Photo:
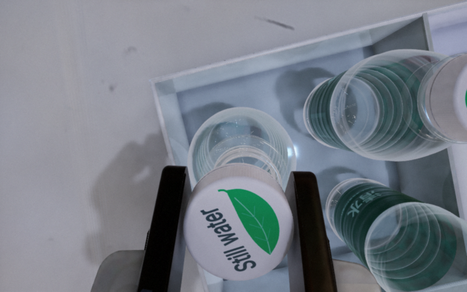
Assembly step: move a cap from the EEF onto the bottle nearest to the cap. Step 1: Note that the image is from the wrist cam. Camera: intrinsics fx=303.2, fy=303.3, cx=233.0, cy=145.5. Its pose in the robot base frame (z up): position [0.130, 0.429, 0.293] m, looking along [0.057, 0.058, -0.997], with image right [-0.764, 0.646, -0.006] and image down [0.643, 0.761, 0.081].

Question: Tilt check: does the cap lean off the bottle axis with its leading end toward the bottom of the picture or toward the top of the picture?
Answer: up
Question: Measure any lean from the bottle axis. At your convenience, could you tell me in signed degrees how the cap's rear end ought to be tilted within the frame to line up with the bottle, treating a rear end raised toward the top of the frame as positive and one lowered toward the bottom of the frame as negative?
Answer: +5°
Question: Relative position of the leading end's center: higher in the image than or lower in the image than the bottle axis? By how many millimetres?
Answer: lower, 6.7 mm
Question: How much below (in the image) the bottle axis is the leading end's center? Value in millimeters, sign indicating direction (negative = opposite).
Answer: 6.7
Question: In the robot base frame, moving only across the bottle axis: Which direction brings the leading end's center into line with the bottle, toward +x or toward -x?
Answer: -x
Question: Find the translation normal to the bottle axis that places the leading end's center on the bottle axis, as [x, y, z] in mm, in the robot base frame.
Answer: [-6.4, -3.4, 0.0]
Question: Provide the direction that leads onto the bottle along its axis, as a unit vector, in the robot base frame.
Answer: [0.00, 0.00, -1.00]
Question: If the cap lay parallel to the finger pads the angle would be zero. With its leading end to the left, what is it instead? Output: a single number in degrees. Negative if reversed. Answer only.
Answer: 1
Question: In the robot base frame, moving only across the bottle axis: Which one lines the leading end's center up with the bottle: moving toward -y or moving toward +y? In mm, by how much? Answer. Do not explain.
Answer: -y, 3.4 mm
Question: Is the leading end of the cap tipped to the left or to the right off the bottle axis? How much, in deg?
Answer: 0°
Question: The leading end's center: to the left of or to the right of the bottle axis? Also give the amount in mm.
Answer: left, 2.7 mm
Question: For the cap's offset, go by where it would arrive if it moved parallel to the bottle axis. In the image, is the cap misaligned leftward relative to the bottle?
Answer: Yes
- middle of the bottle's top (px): [245, 187]
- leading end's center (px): [237, 210]
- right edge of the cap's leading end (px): [287, 210]
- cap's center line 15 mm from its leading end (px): [238, 230]
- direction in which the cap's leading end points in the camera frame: [0.00, -0.16, 0.99]
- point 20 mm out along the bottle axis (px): [248, 203]
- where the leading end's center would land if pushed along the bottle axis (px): [237, 207]
